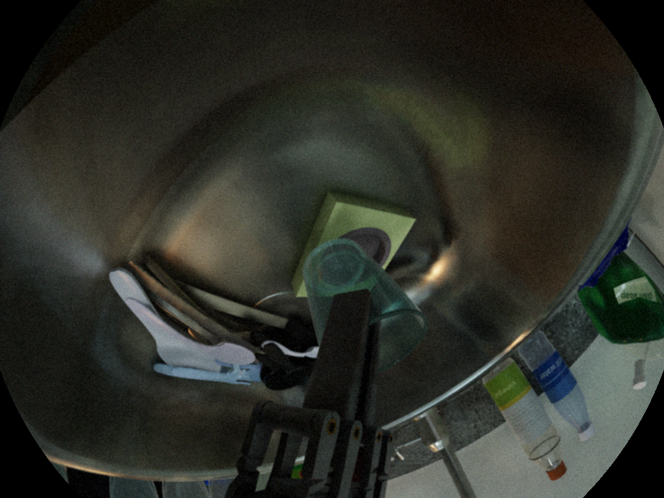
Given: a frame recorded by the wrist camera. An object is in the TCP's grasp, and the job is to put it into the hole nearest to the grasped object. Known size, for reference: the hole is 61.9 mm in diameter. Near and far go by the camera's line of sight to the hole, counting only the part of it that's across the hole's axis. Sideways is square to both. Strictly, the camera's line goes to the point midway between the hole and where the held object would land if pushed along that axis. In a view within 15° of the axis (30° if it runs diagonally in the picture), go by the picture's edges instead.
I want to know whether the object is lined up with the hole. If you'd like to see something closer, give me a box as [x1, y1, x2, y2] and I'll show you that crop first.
[230, 220, 430, 420]
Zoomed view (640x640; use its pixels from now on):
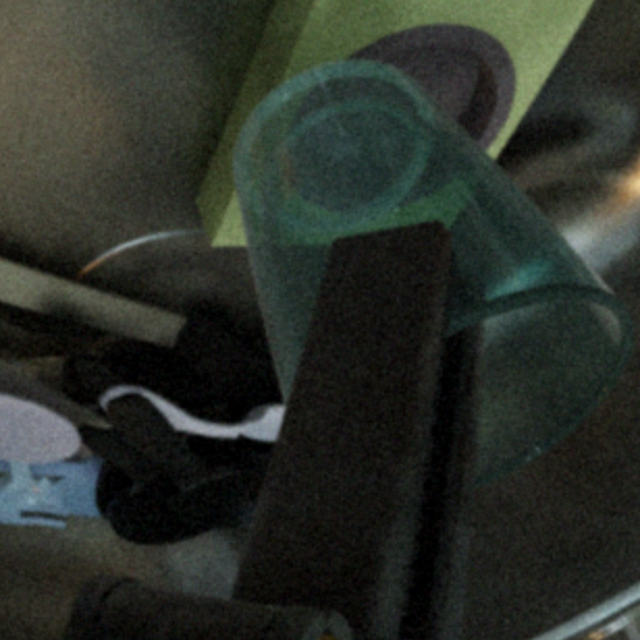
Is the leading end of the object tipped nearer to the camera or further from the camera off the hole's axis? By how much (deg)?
further, 7.7°
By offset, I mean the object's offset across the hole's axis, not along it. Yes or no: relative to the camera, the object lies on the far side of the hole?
No
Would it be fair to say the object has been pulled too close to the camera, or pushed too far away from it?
pulled
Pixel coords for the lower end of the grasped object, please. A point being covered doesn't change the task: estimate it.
[334, 146]
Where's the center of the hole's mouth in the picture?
[405, 127]
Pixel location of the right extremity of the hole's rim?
[495, 76]
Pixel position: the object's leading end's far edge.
[372, 207]
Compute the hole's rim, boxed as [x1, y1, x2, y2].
[306, 43, 497, 200]
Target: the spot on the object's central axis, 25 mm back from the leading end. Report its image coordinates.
[365, 205]
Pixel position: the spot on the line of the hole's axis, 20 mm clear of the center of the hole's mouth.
[434, 174]
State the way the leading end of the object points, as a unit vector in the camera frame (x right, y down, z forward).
[-0.30, -0.54, 0.79]
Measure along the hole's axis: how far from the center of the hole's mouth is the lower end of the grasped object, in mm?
6 mm
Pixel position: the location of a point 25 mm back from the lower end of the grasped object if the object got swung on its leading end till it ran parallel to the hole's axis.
[368, 213]
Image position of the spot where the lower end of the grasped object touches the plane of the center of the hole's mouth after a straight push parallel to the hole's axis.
[327, 132]
